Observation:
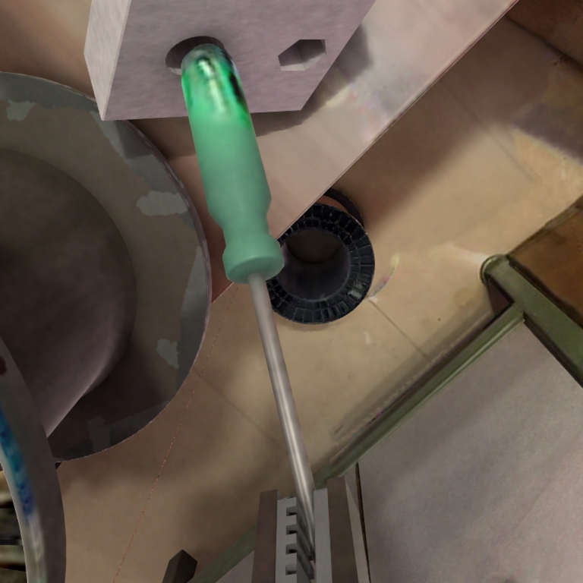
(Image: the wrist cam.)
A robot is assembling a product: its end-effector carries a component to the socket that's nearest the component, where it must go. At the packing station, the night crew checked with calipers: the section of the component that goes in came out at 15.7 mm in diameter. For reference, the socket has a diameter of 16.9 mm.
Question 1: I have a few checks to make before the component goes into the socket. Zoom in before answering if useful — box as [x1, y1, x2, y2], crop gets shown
[90, 0, 400, 310]
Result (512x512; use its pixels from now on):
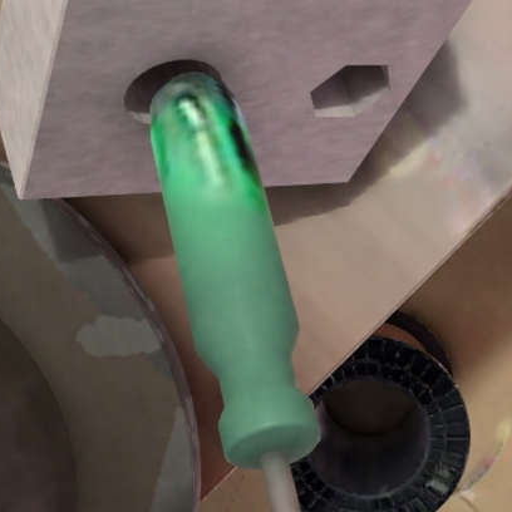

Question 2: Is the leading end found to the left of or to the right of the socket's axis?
Right

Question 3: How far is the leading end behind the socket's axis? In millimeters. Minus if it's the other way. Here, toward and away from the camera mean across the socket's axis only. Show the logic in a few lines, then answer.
Leading end at (190, 95), socket at (173, 93)
Gap along the axis ≈ 3.3 mm
Pushed straight in, it lands at (185, 78)
Its miss has a component of 10.5 px toward the viewer
Scale that way ≈ 3.67 px/mm
Offset = 10.5 / 3.67 = 2.9 mm
Answer: -2.9

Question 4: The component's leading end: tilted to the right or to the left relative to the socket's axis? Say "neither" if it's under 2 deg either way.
Right

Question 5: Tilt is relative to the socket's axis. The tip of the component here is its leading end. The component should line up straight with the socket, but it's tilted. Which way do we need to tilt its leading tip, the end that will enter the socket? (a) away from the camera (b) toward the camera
b

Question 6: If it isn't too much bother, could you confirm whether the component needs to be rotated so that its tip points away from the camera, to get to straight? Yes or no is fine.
No
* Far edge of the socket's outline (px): (182, 121)
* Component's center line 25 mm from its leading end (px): (220, 217)
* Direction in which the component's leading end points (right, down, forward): [-0.23, -0.90, 0.38]
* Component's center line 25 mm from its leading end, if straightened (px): (233, 229)
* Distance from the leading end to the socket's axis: 3.9 mm
